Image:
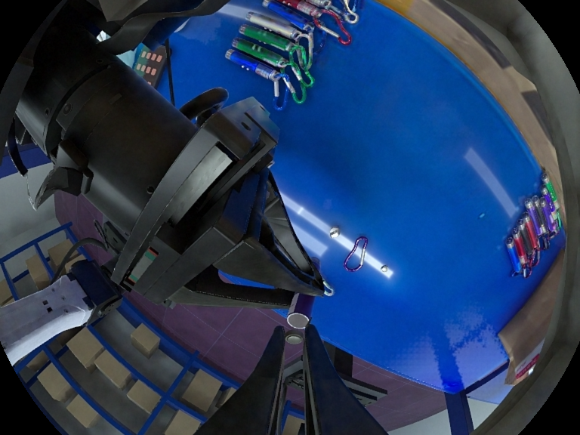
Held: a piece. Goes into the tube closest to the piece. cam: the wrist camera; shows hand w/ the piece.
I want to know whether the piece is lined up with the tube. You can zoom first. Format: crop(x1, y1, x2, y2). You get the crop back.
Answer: crop(240, 270, 340, 370)
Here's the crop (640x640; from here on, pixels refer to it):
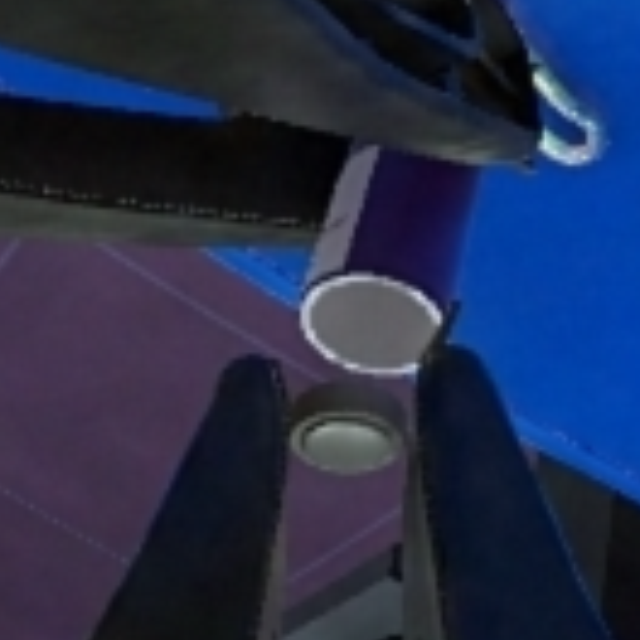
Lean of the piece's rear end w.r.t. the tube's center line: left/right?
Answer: right
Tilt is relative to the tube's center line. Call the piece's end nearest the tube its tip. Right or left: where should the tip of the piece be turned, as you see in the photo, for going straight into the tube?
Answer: right
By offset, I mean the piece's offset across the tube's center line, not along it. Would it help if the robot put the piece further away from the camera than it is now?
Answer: Yes
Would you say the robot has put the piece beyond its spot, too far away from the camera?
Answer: No
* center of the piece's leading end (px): (347, 412)
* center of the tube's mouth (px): (373, 325)
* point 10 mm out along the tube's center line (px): (346, 414)
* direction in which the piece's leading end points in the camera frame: [0.04, -0.38, 0.92]
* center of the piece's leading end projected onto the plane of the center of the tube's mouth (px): (378, 308)
